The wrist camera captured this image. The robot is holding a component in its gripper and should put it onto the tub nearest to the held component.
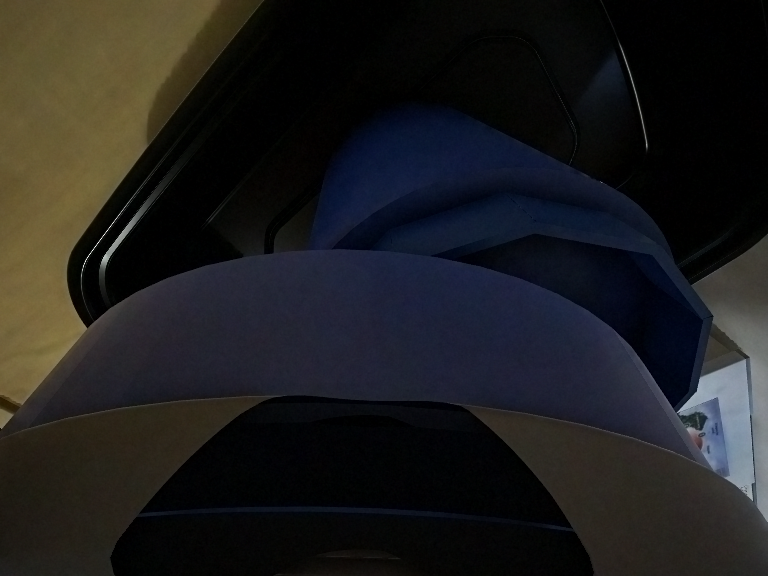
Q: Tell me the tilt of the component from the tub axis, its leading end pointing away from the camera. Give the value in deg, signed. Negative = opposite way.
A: -7

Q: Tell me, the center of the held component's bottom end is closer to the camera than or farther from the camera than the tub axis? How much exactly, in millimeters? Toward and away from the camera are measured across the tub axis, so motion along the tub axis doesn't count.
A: 6.2 mm closer

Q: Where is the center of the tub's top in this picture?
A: (502, 410)

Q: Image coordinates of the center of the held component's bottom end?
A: (362, 465)

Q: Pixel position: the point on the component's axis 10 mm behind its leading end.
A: (358, 551)

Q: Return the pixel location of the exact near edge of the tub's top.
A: (489, 231)

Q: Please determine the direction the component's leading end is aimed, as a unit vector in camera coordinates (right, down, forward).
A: [0.01, -0.65, 0.76]

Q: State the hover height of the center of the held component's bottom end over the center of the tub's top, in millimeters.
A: 8.8

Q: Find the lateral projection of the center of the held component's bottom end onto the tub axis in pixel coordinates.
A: (523, 459)

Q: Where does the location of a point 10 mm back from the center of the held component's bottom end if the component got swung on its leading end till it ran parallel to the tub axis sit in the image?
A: (364, 546)

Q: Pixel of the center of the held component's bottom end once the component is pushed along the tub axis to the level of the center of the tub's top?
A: (361, 414)
